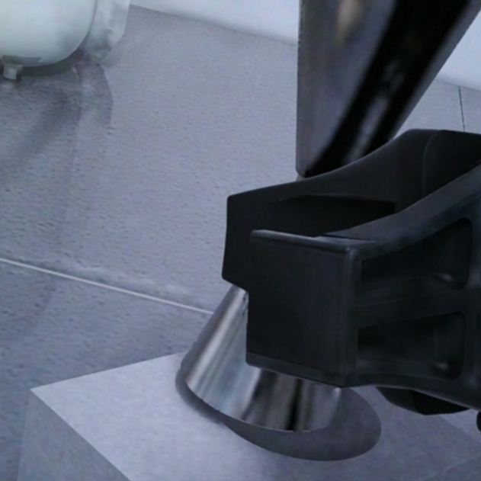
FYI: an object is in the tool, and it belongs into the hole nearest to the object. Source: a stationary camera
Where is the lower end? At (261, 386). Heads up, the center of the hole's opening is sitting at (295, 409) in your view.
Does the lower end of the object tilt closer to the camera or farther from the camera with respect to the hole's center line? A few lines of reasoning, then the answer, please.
If it were straight, the object would be seen about 61° from end-on
It's seen about 64° from end-on
Its upper end leans 64 - 61 = 3° farther from the camera, so its lower end points closer to the camera
Answer: Closer

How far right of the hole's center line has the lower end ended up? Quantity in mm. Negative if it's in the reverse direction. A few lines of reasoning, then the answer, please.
Lower end at (261, 386), hole at (295, 409)
Gap along the axis ≈ 3.3 mm
Pushed straight in, it lands at (258, 397)
Its miss has a component of 39.3 px left
Scale that way ≈ 4.0 px/mm
Offset = 39.3 / 4.0 = 9.8 mm
Answer: -9.8

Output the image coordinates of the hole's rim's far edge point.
(304, 369)

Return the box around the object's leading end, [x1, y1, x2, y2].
[180, 345, 340, 432]

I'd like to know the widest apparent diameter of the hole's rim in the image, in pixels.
176

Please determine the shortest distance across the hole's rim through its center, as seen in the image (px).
88

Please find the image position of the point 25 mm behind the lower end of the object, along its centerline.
(289, 297)

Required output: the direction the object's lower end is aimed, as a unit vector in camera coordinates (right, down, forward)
[-0.28, 0.89, 0.36]

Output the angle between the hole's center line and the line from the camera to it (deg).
60
